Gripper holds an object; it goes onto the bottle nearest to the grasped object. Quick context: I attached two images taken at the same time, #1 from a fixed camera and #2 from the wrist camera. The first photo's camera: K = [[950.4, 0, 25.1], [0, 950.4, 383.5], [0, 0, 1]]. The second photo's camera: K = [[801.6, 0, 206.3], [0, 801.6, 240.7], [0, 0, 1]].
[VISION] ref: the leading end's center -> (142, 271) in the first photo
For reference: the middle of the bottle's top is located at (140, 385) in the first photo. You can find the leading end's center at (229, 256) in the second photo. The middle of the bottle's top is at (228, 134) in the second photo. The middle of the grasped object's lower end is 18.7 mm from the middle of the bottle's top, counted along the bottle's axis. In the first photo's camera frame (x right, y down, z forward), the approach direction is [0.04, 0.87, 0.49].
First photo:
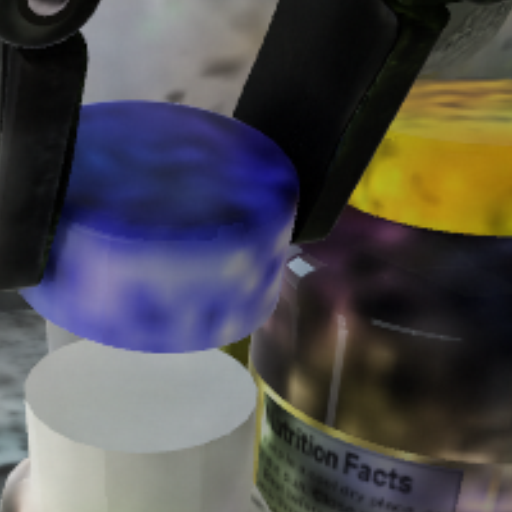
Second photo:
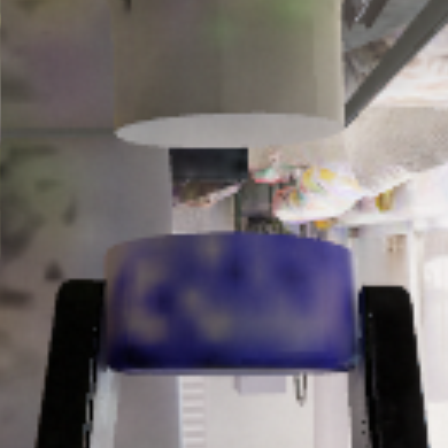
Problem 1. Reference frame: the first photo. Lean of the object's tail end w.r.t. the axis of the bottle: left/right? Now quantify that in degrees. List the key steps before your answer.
Leading end at (142, 271)
10 mm back along its center line: (150, 208)
If it were straight, that would be at (144, 203)
The difference has a component of 6.4 px right
At about 7.38 px/mm, that's 6.4 / 7.38 = 0.9 mm
Its tail end leans asin(0.9 / 10) = 5° that way, so its leading end points left
Answer: 5° right

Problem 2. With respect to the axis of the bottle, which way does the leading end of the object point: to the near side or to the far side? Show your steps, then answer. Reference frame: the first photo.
If it were straight, the object would be seen about 67° from end-on
It's seen about 58° from end-on
Its tail end leans 67 - 58 = 9° to the near side, so its leading end points to the far side
Answer: Far side

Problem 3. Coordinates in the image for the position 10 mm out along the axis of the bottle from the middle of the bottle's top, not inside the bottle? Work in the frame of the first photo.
(141, 326)

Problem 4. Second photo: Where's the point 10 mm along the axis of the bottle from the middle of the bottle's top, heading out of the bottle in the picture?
(229, 199)

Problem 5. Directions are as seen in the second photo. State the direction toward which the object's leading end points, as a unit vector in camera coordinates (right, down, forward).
[0.00, -0.98, 0.19]

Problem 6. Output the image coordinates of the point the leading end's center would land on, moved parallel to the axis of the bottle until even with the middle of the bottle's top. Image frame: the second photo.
(228, 134)

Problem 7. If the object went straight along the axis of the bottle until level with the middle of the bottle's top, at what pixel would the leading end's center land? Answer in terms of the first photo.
(140, 385)

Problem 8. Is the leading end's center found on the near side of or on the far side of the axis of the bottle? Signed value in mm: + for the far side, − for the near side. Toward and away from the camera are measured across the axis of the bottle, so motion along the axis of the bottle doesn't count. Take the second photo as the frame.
0.1

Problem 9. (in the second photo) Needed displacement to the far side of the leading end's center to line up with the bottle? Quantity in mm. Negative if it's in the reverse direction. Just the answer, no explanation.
-0.1
